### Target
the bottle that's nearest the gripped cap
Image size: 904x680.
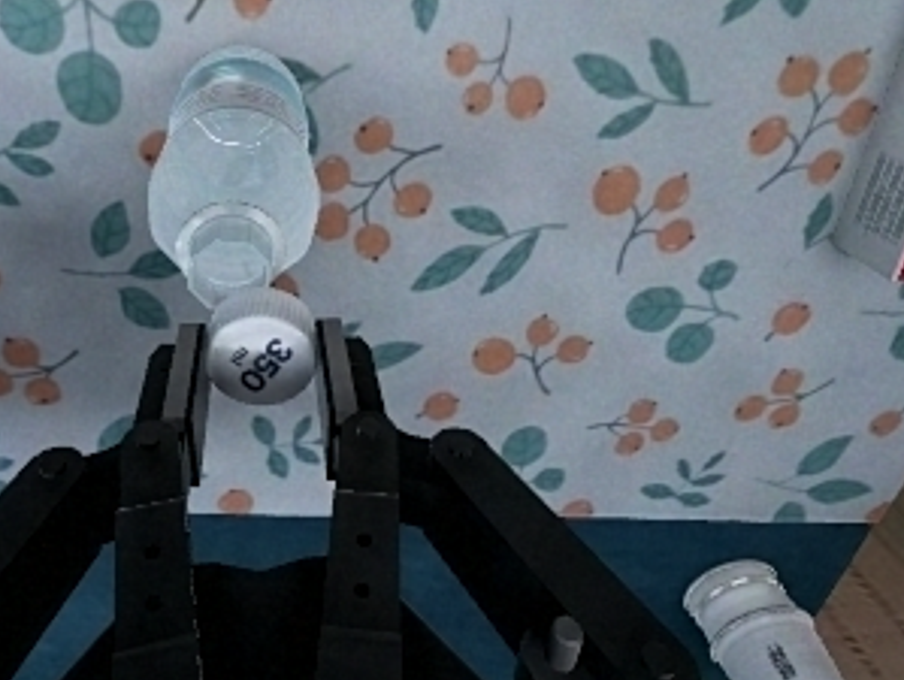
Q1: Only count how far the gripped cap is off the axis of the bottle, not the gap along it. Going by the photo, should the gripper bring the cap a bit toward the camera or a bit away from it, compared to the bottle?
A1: A bit toward the camera, 13.0 mm.
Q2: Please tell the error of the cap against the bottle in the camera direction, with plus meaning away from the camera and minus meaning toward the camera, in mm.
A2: +13.0 mm
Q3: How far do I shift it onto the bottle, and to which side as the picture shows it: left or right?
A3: 9.7 mm to the left
